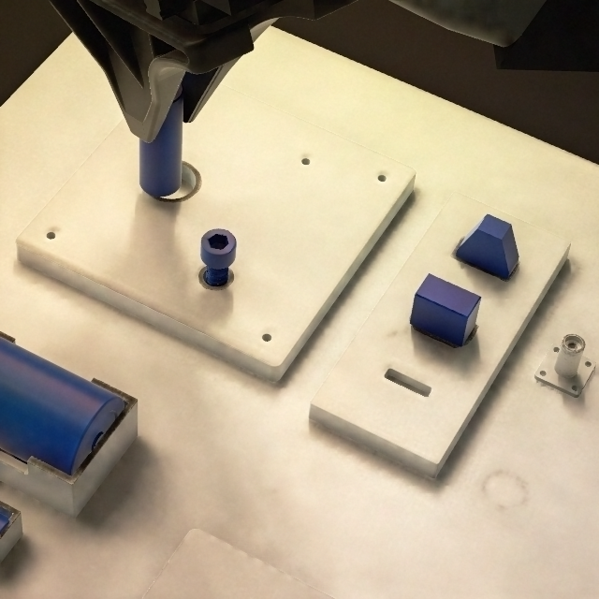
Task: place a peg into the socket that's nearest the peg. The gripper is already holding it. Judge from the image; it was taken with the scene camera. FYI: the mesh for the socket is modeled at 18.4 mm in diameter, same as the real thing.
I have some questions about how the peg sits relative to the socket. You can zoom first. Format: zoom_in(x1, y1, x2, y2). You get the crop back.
zoom_in(80, 80, 230, 230)
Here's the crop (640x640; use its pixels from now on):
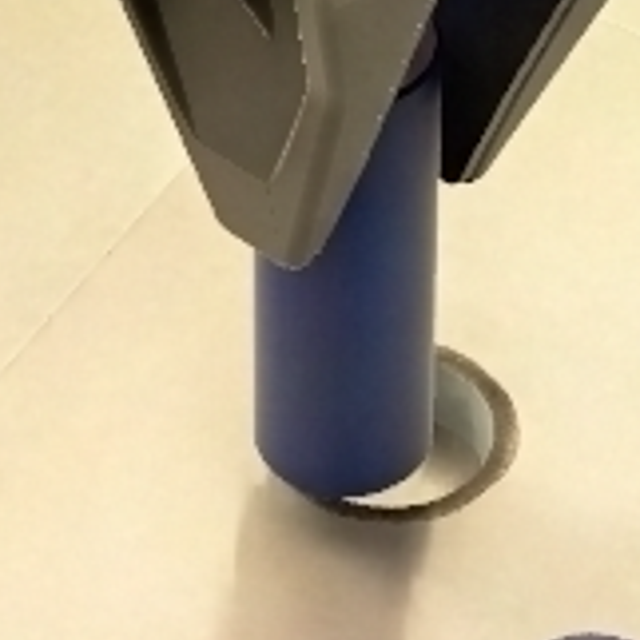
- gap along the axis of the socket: 4.8 mm
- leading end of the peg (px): (343, 434)

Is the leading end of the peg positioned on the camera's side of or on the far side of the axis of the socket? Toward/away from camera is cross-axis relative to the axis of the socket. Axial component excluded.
camera's side
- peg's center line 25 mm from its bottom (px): (345, 238)
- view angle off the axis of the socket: 42°
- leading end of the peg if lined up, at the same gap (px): (389, 392)
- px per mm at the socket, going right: 11.3
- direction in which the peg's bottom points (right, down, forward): [-0.07, 0.61, 0.79]

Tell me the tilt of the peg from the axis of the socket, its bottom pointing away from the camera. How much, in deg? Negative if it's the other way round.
1

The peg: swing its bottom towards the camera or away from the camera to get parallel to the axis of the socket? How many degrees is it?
towards, 1°
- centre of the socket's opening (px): (389, 429)
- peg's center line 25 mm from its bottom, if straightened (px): (344, 235)
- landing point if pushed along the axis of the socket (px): (342, 471)

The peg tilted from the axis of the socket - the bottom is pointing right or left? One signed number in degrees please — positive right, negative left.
0
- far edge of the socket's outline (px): (390, 352)
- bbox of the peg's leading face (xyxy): [253, 368, 432, 501]
